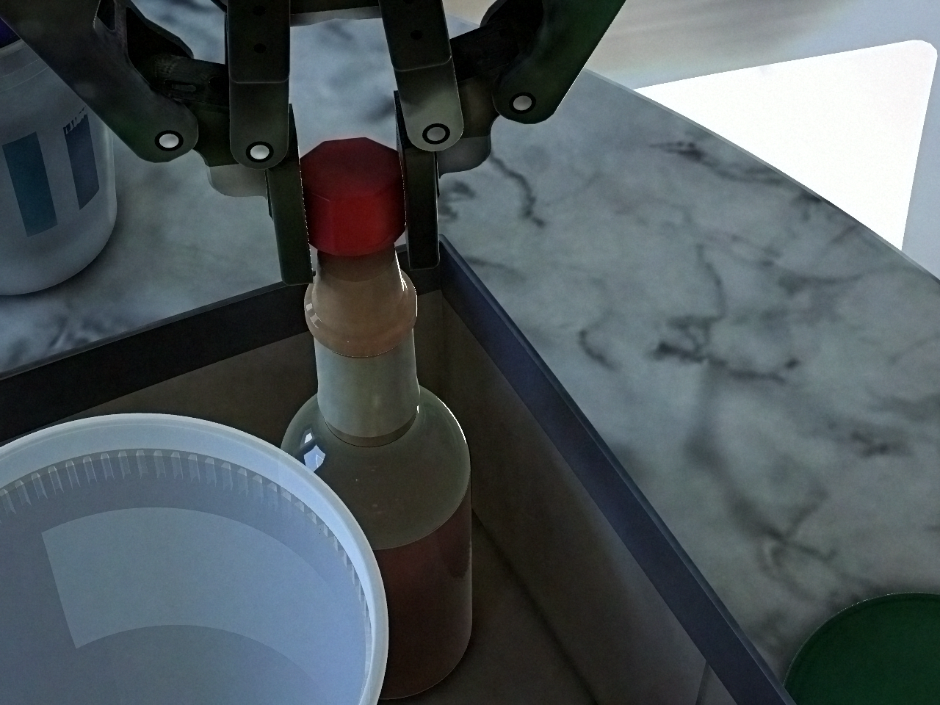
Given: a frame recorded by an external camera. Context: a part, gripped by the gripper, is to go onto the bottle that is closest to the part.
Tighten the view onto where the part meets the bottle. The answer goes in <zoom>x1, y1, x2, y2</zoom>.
<zoom>280, 140, 460, 320</zoom>
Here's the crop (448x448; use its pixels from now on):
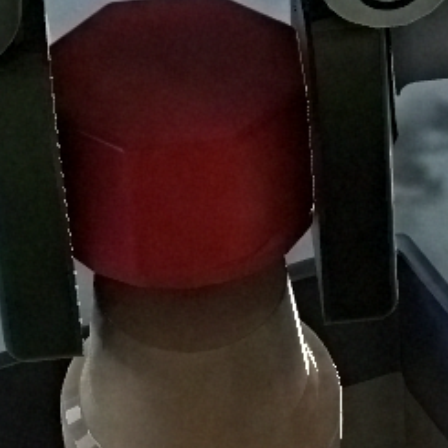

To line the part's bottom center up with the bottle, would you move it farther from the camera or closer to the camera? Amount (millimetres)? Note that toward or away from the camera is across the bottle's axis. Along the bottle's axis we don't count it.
0 mm

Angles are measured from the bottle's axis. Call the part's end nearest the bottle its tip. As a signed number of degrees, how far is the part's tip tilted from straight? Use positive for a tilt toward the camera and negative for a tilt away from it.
+13.1°

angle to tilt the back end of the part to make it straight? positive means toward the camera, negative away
+13.1°

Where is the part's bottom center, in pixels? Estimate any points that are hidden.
x=183, y=206

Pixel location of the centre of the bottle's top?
x=190, y=275

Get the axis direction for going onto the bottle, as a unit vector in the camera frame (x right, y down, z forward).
[0.01, 0.59, 0.80]

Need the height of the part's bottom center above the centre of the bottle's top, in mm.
10

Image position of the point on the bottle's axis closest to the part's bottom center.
x=185, y=206

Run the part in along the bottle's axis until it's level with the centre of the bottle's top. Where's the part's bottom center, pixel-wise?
x=189, y=275
